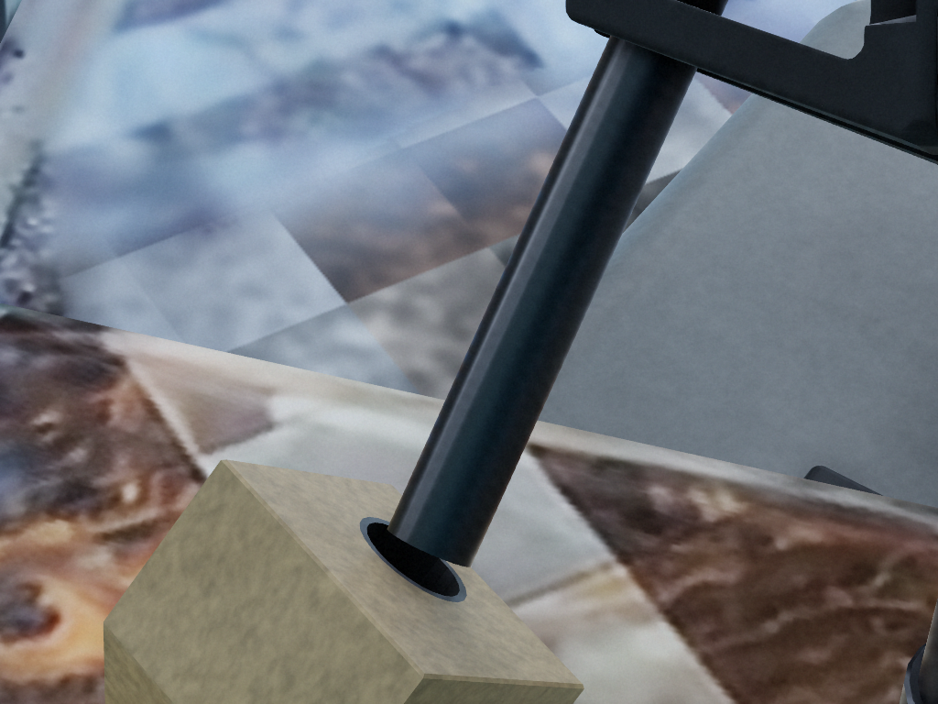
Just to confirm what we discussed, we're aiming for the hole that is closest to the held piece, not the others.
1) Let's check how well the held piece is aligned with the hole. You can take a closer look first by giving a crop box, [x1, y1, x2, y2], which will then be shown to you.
[210, 174, 740, 704]
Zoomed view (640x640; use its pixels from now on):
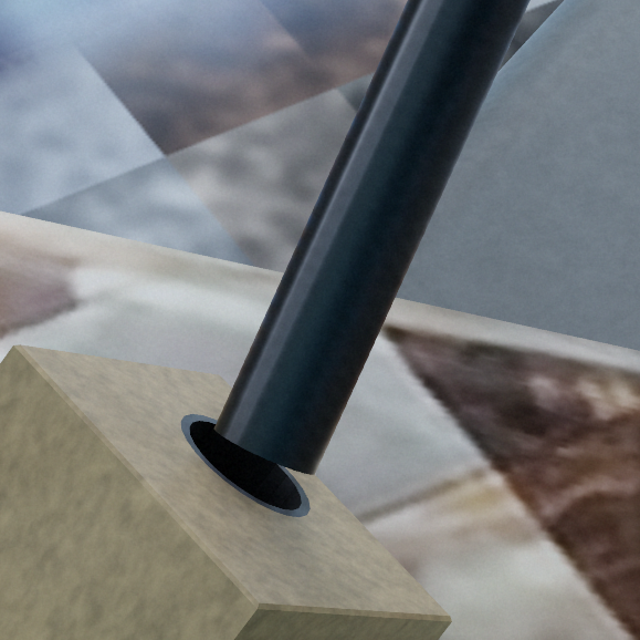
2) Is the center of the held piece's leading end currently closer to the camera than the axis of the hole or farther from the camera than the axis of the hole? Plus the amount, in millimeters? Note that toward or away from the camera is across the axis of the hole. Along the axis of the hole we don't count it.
4.3 mm closer
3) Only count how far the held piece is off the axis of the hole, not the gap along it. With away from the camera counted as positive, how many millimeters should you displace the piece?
4.3 mm
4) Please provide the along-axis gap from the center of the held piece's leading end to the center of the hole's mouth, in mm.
5.2
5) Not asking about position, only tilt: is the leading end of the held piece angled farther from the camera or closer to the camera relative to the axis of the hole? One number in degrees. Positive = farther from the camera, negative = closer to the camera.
-10
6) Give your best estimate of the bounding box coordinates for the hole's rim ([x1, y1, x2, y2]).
[189, 420, 301, 510]
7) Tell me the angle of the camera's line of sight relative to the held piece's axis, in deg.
83
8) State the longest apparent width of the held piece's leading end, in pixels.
111
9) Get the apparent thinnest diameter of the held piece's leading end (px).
14
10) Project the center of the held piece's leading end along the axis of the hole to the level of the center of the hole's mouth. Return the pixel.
[245, 476]
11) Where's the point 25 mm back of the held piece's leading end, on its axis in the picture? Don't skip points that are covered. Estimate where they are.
[330, 306]
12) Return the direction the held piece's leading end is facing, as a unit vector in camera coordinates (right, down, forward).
[-0.41, 0.91, 0.07]
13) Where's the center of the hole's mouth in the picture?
[245, 465]
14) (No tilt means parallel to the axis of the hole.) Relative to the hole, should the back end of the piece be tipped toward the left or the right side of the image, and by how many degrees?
Toward the right side, 12 degrees
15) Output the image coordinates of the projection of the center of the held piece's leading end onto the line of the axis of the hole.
[264, 440]
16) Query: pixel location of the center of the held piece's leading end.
[264, 450]
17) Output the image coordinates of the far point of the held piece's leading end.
[270, 446]
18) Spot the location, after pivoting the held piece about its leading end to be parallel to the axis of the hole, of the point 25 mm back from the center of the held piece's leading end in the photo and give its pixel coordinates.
[356, 328]
